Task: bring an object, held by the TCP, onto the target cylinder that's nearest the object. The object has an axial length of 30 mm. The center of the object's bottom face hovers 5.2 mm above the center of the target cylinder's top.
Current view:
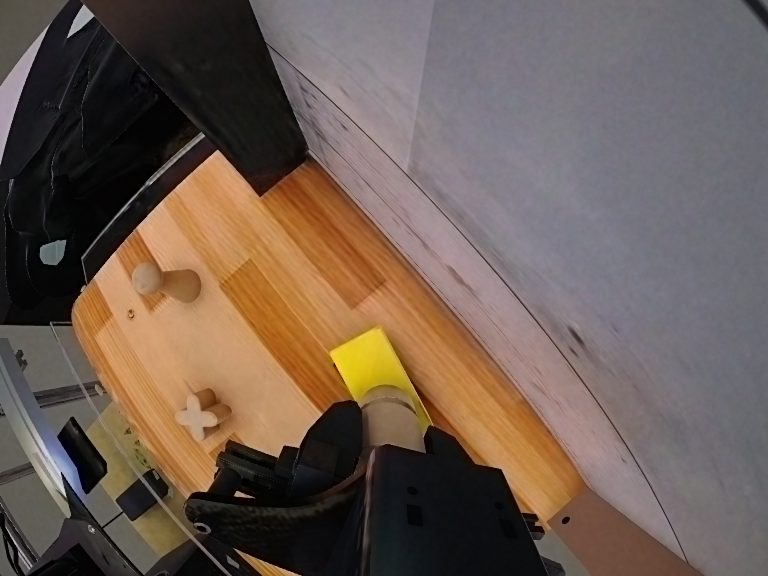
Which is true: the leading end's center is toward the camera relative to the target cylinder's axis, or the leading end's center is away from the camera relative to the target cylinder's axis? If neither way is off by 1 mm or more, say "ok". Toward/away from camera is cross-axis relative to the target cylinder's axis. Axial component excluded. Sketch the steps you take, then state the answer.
Leading end at [386, 432], target cylinder at [386, 429]
Gap along the axis ≈ 5.2 mm
Pushed straight on, it lands at [386, 429]
Its miss has a component of 0.2 px away from the camera
Scale that way ≈ 2.24 px/mm
Offset = 0.2 / 2.24 = 0.1 mm
So: ok
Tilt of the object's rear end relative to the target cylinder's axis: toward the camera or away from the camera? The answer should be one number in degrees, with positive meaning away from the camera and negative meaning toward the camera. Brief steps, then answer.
Leading end at [386, 432]
10 mm back along its center line: [386, 446]
If it were straight, that would be at [386, 440]
The difference has a component of 6.0 px away from the camera
At about 2.43 px/mm, that's 6.0 / 2.43 = 2.5 mm
Its rear end leans asin(2.5 / 10) = 14° that way, so its leading end points toward the camera
So: 14
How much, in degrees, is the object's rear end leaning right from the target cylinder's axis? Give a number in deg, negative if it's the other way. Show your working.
Leading end at [386, 432]
10 mm back along its center line: [386, 446]
If it were straight, that would be at [386, 440]
The difference has a component of 0.6 px left
At about 2.65 px/mm, that's 0.6 / 2.65 = 0.2 mm
Its rear end leans asin(0.2 / 10) = 1° that way, so its leading end points right
So: -1
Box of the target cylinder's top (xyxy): [352, 396, 420, 460]
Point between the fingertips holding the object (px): [387, 438]
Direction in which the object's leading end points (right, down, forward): [0.01, -0.16, 0.99]
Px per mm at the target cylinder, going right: 2.4
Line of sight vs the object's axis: 32°
